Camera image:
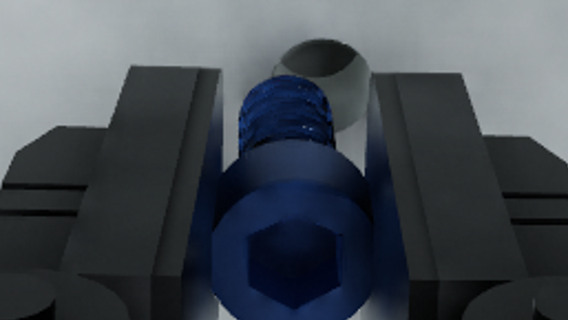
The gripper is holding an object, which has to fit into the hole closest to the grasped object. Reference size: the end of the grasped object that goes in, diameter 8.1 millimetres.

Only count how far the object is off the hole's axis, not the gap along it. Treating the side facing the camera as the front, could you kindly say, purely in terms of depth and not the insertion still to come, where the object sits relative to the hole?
Behind it
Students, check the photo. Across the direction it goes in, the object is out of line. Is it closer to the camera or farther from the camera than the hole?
Farther
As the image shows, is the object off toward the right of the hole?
No
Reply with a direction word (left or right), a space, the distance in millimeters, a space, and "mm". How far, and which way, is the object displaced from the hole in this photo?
left 3.4 mm
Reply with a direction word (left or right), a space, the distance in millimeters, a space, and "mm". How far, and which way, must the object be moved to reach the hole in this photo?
right 3.4 mm
